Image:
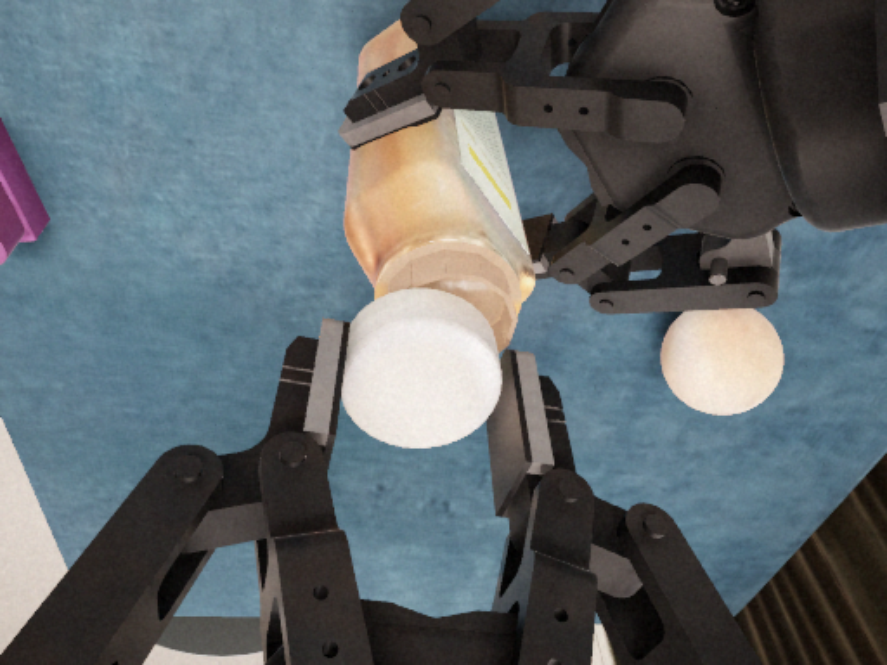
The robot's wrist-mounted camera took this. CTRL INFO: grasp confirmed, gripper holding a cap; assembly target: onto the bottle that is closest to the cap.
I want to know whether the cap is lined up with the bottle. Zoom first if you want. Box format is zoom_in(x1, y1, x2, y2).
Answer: zoom_in(260, 170, 560, 470)
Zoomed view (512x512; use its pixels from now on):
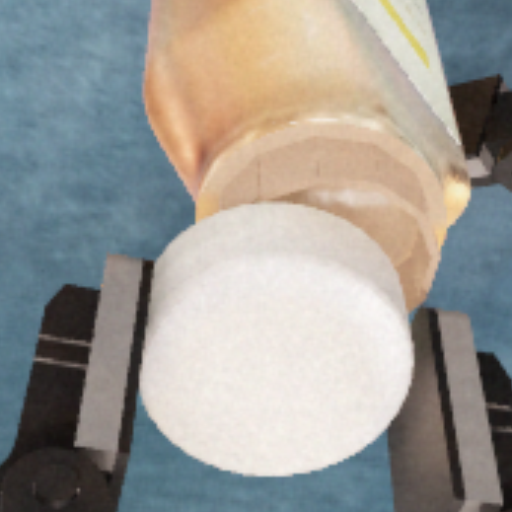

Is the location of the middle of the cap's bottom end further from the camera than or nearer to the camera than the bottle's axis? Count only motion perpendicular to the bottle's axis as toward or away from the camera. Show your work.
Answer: Leading end at (272, 314), bottle at (325, 268)
Gap along the axis ≈ 4.9 mm
Pushed straight on, it lands at (272, 292)
Its miss has a component of 21.1 px further from the camera
Scale that way ≈ 4.69 px/mm
Offset = 21.1 / 4.69 = 4.5 mm
Final answer: Further

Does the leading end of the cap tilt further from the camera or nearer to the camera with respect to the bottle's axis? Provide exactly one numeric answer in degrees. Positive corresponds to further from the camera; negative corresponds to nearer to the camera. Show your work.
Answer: Leading end at (272, 314)
10 mm back along its center line: (275, 353)
If it were straight, that would be at (274, 361)
The difference has a component of 6.5 px nearer to the camera
At about 4.66 px/mm, that's 6.5 / 4.66 = 1.4 mm
Its rear end leans asin(1.4 / 10) = 8° that way, so its leading end points further from the camera
Final answer: 8

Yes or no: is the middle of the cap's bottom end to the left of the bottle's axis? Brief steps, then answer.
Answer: Leading end at (272, 314), bottle at (325, 268)
Gap along the axis ≈ 4.9 mm
Pushed straight on, it lands at (272, 292)
Its miss has a component of 55.3 px to the left
Scale that way ≈ 6.38 px/mm
Offset = 55.3 / 6.38 = 8.7 mm
Final answer: Yes

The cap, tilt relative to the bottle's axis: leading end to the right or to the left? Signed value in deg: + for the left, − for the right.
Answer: 1
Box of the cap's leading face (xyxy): [142, 200, 403, 414]
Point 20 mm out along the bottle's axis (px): (333, 361)
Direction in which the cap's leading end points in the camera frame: [-0.07, -0.56, 0.82]
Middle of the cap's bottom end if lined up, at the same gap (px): (327, 289)
